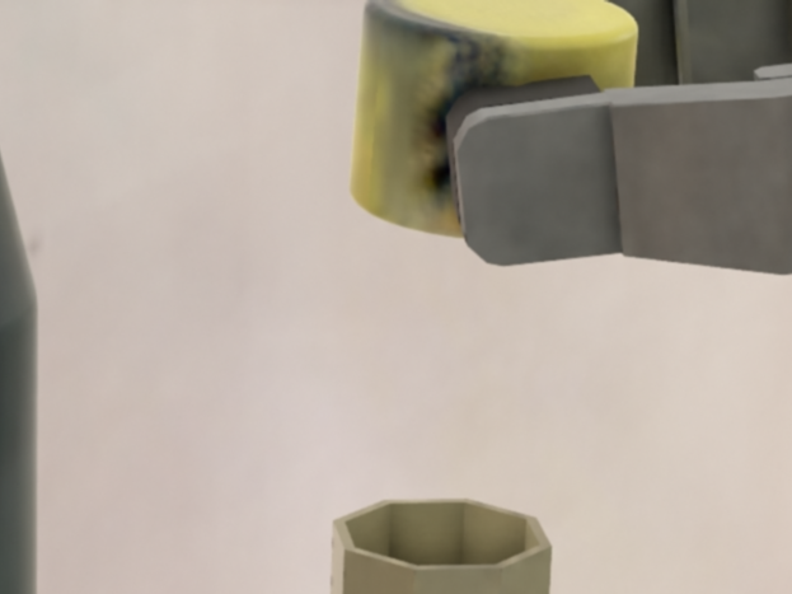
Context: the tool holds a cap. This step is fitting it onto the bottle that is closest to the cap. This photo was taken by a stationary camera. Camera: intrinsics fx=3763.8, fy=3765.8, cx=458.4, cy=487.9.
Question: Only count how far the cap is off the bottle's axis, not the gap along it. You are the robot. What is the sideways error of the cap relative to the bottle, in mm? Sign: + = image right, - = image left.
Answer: +3.8 mm
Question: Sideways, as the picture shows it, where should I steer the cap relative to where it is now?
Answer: Further left
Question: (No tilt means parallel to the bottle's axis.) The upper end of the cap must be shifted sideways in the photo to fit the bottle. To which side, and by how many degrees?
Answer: Left, 2°
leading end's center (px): (485, 207)
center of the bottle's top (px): (441, 533)
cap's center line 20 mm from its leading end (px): (497, 47)
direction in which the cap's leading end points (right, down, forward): [-0.07, 0.94, 0.33]
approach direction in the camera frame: [-0.04, 0.95, 0.32]
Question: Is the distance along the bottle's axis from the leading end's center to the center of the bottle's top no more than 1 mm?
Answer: no
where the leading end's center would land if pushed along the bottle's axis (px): (471, 533)
